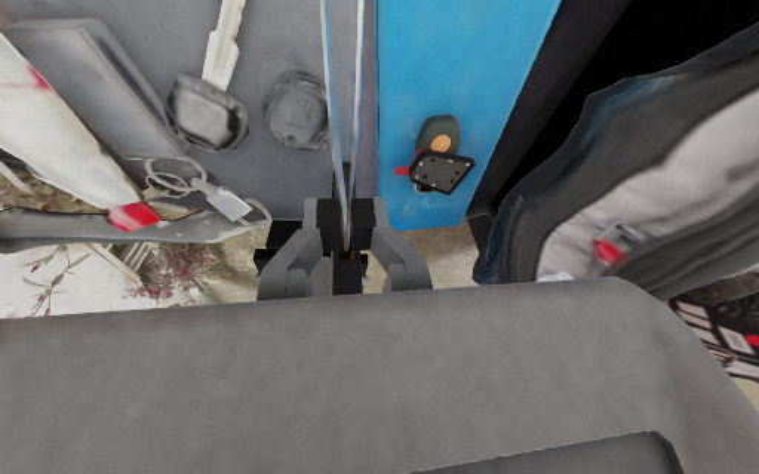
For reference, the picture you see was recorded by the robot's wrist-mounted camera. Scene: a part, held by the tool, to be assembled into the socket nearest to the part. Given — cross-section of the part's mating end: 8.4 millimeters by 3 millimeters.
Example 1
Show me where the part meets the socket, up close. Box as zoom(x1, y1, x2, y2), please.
zoom(280, 170, 430, 320)
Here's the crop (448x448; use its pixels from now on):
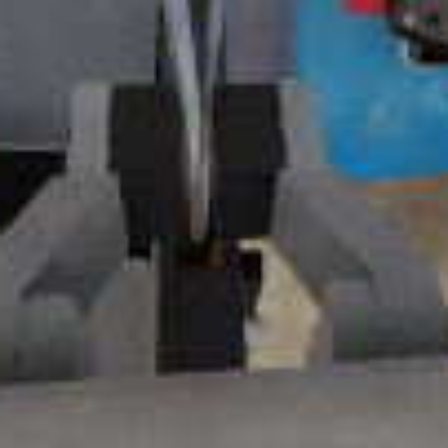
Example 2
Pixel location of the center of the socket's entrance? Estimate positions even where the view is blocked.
(199, 234)
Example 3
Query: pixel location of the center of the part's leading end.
(200, 229)
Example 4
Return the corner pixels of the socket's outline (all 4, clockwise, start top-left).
(176, 203), (220, 204), (223, 266), (176, 265)
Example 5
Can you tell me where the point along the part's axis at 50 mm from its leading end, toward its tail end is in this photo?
(196, 34)
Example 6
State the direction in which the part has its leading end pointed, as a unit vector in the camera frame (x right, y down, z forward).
[-0.10, 0.54, 0.84]
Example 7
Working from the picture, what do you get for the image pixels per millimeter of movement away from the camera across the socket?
4.4
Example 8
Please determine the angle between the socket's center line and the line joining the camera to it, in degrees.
34°
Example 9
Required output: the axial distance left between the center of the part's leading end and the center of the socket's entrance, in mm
1.7 mm
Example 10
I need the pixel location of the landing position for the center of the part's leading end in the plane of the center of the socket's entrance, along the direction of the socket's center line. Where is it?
(199, 234)
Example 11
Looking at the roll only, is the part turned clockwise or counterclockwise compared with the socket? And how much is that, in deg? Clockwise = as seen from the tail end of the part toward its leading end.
Can't tell exactly from this view: somewhere between 22° clockwise and 7° counterclockwise. I'd look again from closer, or from another side.
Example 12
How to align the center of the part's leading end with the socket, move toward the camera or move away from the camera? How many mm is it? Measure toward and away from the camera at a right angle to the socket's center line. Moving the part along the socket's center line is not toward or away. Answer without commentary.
Away, 0.2 mm
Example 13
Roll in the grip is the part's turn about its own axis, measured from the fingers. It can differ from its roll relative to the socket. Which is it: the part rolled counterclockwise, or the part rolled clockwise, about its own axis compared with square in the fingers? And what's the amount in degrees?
Unclear from this view: probably between 35° clockwise and 6° clockwise. A closer look or another angle would help.
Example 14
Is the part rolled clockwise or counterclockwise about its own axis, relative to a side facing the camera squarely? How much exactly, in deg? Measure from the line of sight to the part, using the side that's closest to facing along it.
Unclear from this view: probably between 22° clockwise and 7° counterclockwise. A closer look or another angle would help.
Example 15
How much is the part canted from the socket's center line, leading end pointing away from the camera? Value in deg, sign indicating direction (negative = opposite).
5
